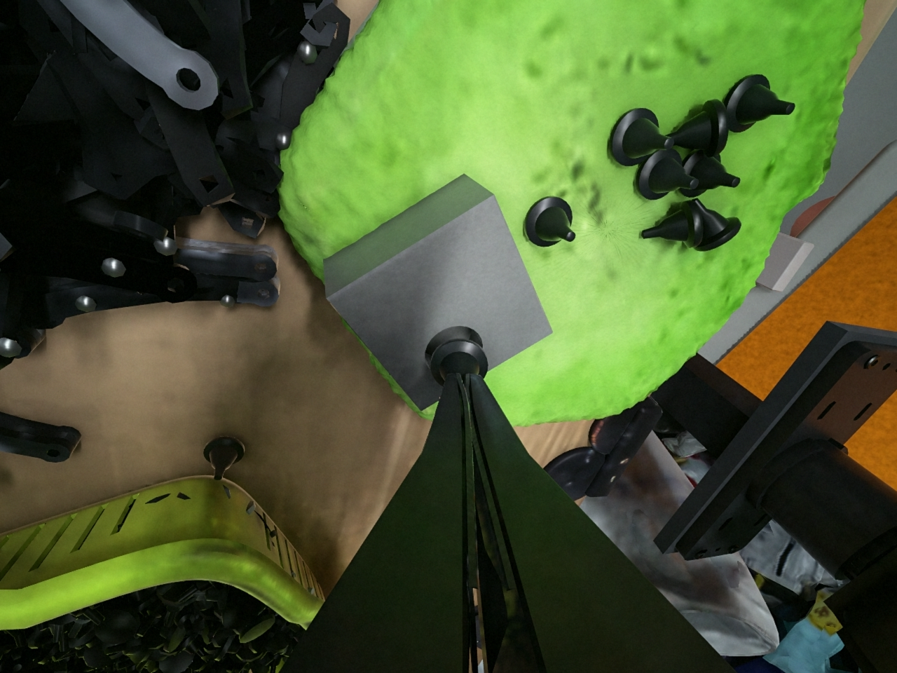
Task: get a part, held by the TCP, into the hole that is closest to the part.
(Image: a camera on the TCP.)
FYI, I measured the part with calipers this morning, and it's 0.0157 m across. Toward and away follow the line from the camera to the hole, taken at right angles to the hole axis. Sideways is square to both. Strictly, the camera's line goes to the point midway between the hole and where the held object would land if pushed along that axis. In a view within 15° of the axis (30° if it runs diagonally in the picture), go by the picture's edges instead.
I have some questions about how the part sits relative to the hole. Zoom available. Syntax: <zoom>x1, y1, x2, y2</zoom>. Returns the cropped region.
<zoom>390, 300, 490, 400</zoom>
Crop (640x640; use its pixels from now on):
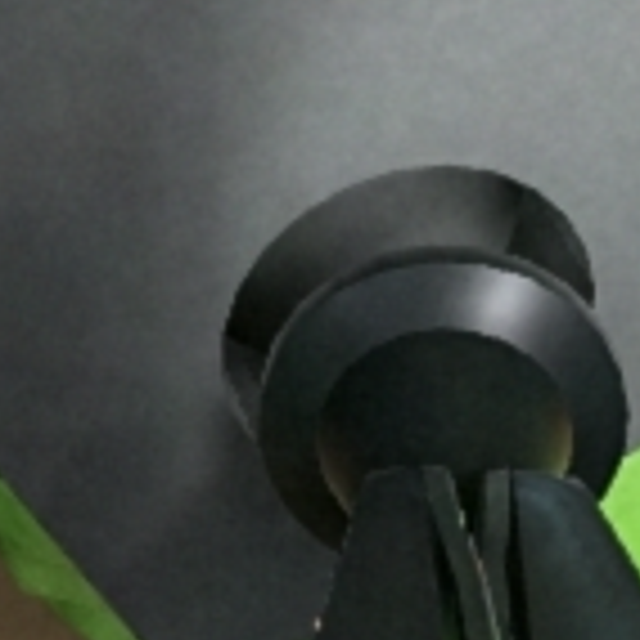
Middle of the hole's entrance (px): [410, 331]
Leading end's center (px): [441, 394]
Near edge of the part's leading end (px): [374, 244]
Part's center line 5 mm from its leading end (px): [445, 454]
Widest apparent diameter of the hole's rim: 390 px
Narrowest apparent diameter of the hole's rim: 303 px
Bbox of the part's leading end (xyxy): [260, 233, 624, 546]
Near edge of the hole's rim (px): [338, 190]
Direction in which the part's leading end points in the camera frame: [0.00, -0.45, 0.89]
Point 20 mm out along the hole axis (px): [557, 617]
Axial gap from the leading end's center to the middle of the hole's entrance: 4.6 mm
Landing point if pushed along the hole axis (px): [411, 335]
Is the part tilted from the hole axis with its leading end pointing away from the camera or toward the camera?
Away
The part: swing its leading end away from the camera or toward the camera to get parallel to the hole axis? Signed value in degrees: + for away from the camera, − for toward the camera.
-12
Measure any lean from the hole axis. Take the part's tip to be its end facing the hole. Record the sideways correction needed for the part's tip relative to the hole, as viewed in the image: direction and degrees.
Left, 12°
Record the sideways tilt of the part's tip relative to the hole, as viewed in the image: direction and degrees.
Right, 12°
